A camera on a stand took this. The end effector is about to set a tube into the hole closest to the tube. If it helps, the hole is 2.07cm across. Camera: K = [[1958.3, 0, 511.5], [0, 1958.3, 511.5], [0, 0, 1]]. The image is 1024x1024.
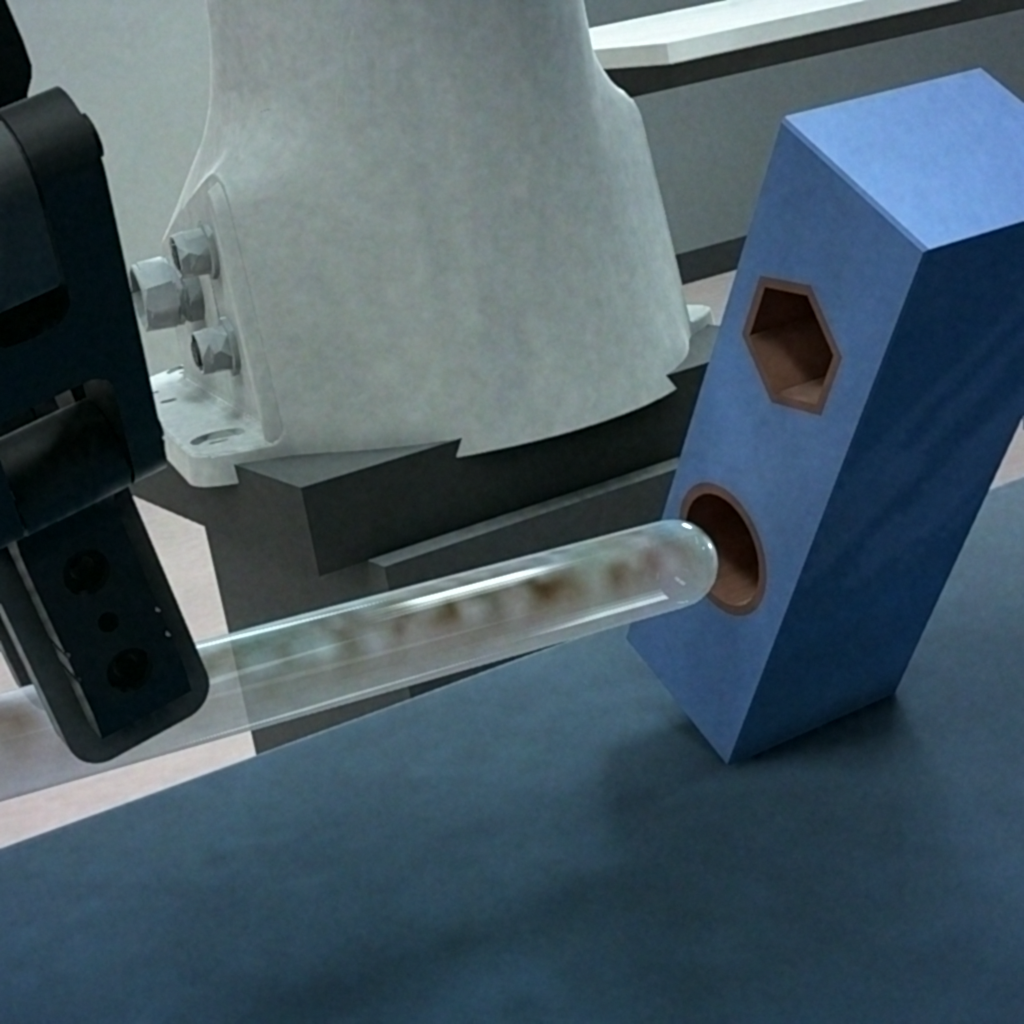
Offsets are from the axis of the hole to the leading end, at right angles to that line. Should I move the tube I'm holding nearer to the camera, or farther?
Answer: I should move it farther.

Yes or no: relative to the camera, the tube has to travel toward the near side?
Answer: No

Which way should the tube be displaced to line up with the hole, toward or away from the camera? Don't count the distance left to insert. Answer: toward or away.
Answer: away

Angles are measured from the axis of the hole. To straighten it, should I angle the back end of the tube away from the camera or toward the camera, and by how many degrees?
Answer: Toward the camera, 2 degrees

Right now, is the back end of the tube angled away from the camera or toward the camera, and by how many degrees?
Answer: Away from the camera, 2 degrees

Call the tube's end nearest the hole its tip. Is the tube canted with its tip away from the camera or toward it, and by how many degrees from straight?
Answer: Tip toward the camera, 2°

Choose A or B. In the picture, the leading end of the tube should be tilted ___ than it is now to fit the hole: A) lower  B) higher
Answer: B
